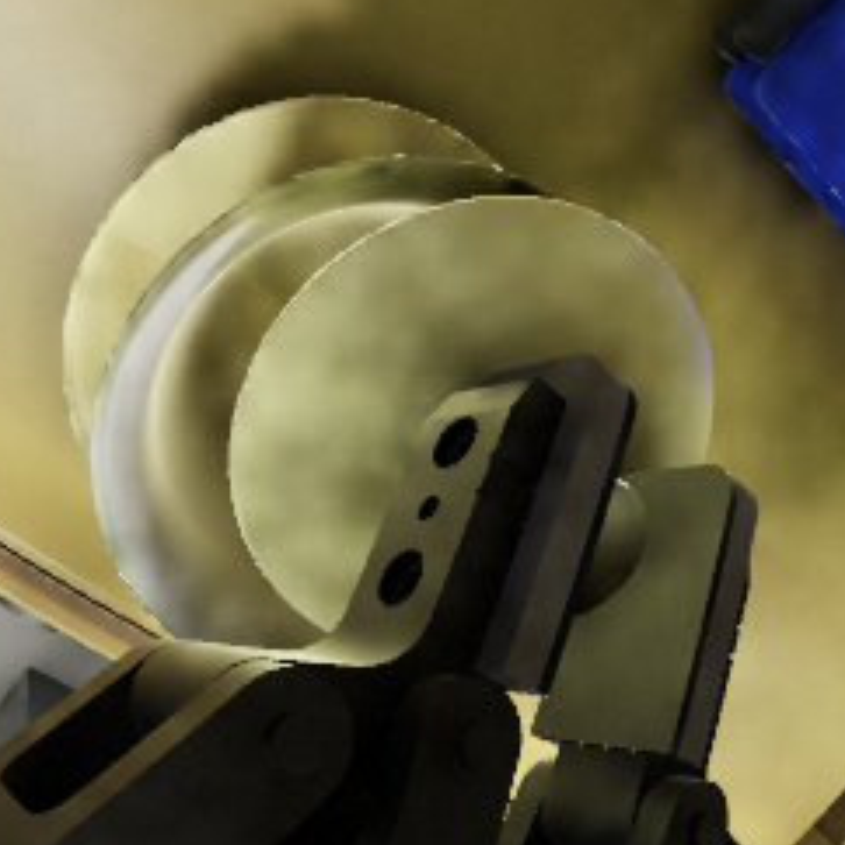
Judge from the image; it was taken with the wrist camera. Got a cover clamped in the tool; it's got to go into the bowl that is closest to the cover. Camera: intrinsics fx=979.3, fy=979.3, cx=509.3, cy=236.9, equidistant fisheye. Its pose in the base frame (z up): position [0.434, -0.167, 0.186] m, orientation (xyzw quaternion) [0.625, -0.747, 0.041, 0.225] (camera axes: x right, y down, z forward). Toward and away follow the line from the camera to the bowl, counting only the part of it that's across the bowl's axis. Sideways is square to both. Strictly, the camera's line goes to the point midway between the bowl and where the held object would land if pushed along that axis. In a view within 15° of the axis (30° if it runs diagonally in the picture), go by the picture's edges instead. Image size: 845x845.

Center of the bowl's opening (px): (394, 456)
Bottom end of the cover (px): (488, 448)
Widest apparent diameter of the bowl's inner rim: 550 px
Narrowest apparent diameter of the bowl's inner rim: 480 px
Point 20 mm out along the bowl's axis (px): (438, 520)
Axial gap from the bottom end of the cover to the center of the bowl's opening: 6.6 mm
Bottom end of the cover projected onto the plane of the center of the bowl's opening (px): (472, 430)
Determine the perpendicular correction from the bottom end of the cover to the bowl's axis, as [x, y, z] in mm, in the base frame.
[-0.6, 12.5, 0.0]
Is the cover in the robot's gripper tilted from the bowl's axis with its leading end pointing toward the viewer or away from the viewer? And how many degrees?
0 degrees
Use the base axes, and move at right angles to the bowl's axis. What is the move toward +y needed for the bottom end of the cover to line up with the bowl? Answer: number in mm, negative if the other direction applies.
12.5
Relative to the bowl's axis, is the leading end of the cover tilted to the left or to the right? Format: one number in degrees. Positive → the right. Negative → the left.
2
